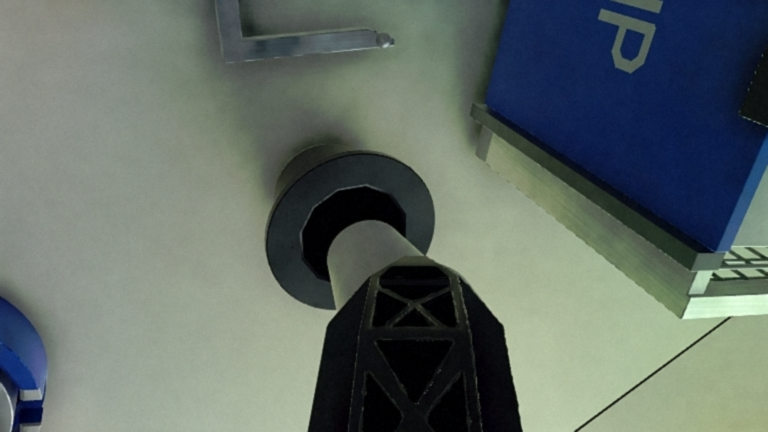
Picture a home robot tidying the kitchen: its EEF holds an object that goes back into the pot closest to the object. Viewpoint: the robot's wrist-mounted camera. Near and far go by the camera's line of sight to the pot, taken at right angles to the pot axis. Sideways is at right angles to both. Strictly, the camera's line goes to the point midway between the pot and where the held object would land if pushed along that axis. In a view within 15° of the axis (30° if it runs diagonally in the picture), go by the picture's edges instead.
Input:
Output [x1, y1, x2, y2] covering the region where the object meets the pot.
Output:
[200, 100, 450, 350]
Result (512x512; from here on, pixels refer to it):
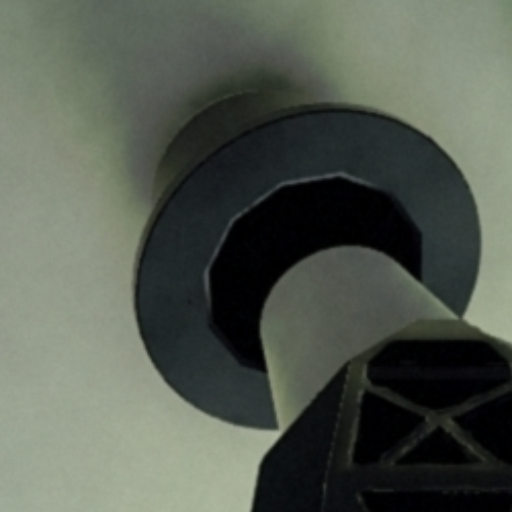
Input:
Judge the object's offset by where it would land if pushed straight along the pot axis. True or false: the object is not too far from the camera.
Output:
True
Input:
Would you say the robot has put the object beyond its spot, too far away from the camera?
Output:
No
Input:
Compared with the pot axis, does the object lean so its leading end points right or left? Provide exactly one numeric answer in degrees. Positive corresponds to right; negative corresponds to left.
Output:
2
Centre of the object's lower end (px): (338, 316)
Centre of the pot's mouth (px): (316, 279)
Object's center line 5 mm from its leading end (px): (349, 336)
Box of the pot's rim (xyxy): [208, 179, 418, 373]
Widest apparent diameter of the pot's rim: 220 px
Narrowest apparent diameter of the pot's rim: 182 px
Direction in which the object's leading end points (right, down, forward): [-0.30, -0.44, 0.84]
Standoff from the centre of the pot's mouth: 17.4 mm
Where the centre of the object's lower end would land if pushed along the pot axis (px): (297, 254)
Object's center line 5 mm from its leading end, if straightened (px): (351, 336)
